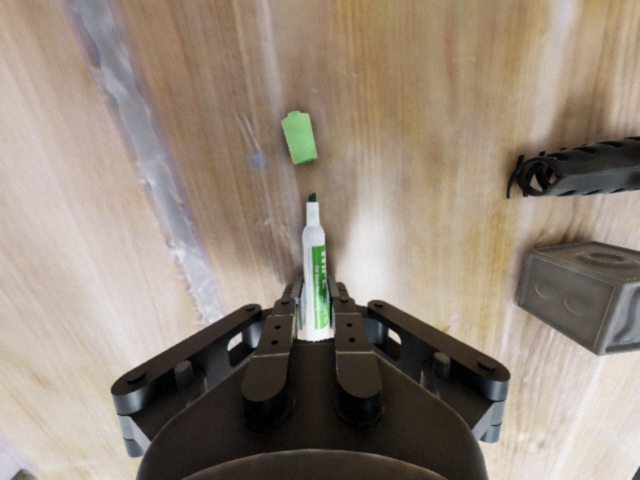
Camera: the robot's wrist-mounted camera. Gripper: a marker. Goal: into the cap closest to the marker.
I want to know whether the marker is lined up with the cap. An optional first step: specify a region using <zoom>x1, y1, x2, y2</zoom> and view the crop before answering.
<zoom>250, 130, 360, 240</zoom>
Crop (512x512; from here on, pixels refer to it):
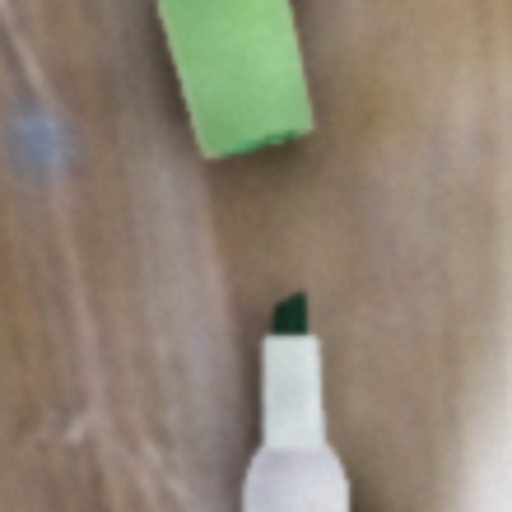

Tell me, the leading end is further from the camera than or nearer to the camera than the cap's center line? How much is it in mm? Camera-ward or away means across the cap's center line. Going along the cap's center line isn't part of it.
Hard to tell from this view: probably between 7.0 mm nearer and 21.0 mm further. A closer look or another angle would help.

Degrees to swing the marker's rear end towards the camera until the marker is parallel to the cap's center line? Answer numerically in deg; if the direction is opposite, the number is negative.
-6.0

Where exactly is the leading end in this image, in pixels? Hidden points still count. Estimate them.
(294, 290)

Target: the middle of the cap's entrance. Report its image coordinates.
(258, 142)

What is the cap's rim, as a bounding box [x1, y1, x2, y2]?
[210, 128, 305, 155]

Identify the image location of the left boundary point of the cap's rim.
(210, 154)

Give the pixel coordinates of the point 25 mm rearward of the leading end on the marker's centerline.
(300, 458)

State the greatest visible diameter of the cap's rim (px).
99 px

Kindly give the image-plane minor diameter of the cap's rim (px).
9 px

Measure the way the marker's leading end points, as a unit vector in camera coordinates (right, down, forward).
[-0.03, -0.98, -0.20]

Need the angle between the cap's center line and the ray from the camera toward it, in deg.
85.1°

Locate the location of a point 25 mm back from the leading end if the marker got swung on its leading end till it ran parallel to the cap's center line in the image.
(334, 450)

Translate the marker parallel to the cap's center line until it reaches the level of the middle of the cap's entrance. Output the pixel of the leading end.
(258, 145)
